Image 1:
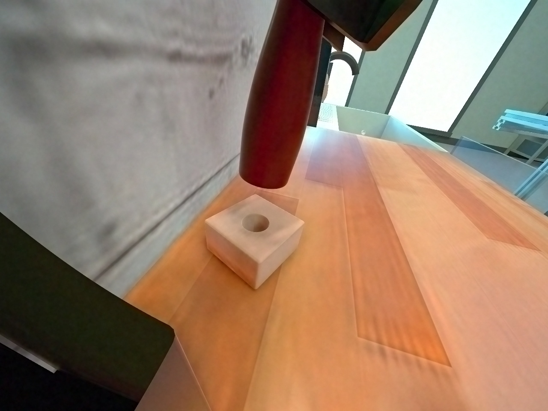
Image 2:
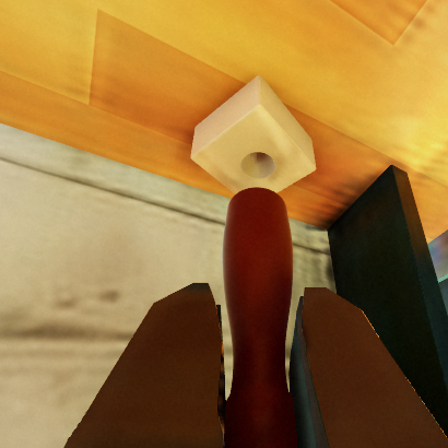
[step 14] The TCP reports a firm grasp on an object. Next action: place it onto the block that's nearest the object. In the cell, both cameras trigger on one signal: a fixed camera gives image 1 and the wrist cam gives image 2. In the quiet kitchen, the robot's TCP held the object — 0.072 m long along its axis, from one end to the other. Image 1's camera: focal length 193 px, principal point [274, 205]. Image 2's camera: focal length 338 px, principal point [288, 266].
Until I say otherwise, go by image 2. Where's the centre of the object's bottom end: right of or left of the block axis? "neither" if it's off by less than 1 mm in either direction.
neither
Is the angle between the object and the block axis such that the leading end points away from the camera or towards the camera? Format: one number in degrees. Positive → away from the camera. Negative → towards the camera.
6
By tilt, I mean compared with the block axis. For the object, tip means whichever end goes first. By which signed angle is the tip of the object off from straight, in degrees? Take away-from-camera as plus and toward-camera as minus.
+6°
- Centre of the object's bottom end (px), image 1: [263, 176]
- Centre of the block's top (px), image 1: [257, 220]
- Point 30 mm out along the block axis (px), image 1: [264, 149]
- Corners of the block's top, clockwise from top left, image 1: [203, 219], [255, 193], [305, 221], [259, 263]
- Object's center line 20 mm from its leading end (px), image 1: [277, 115]
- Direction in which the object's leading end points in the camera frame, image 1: [-0.23, 0.80, 0.55]
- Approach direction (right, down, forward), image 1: [-0.13, 0.80, 0.58]
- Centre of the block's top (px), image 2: [255, 164]
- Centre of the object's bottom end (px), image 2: [257, 210]
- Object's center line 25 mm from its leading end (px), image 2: [258, 278]
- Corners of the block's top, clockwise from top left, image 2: [188, 158], [260, 103], [317, 170], [251, 208]
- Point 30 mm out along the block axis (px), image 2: [255, 236]
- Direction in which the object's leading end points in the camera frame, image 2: [-0.07, -0.77, 0.63]
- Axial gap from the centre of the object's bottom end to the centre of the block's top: 2.1 cm
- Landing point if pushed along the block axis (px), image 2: [256, 163]
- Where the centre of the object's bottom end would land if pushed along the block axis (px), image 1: [258, 221]
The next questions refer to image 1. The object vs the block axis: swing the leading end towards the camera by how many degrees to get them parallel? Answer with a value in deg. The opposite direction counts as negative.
-1
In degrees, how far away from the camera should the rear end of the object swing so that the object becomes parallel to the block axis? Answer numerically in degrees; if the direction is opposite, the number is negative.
-1
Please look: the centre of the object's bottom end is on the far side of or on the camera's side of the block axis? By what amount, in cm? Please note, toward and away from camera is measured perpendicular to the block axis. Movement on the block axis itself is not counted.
0.0 cm
